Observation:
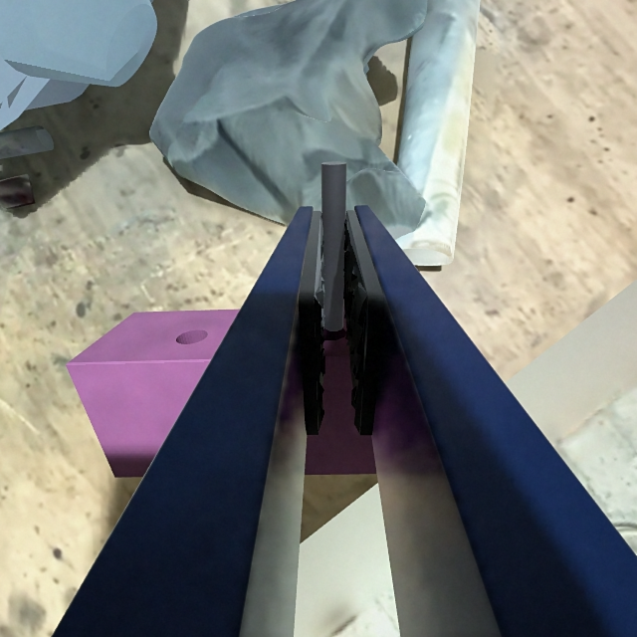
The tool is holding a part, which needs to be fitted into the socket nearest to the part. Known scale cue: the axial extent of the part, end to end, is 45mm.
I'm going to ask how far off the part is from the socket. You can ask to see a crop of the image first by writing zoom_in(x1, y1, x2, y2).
zoom_in(230, 200, 370, 340)
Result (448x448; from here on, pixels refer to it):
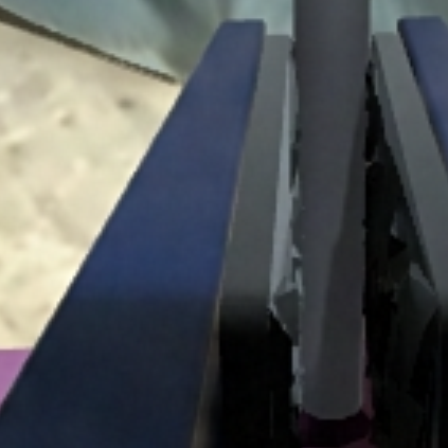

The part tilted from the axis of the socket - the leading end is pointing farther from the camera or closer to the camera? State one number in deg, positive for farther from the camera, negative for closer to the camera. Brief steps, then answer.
If it were straight, the part would be seen about 64° from end-on
It's seen about 57° from end-on
Its tail end leans 64 - 57 = 7° closer to the camera, so its leading end points farther from the camera
Answer: +7

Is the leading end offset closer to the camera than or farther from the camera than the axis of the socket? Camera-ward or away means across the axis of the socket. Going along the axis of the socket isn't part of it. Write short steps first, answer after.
Leading end at [331, 402], socket at [322, 424]
Gap along the axis ≈ 0.7 mm
Pushed straight in, it lands at [331, 408]
Its miss has a component of 15.5 px farther from the camera
Scale that way ≈ 4.85 px/mm
Offset = 15.5 / 4.85 = 3.2 mm
Answer: farther

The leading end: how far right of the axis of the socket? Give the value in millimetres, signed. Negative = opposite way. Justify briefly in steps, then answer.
Leading end at [331, 402], socket at [322, 424]
Gap along the axis ≈ 0.7 mm
Pushed straight in, it lands at [331, 408]
Its miss has a component of 9.3 px right
Scale that way ≈ 10.62 px/mm
Offset = 9.3 / 10.62 = 0.9 mm
Answer: +0.9

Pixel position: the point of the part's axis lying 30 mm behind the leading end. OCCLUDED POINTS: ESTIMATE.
[331, 88]

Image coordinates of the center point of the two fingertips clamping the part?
[331, 181]

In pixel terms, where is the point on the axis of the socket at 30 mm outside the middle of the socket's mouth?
[313, 94]

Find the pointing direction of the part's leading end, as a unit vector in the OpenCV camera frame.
[0.02, 0.85, 0.53]

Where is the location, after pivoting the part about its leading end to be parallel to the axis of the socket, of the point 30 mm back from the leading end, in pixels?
[323, 78]
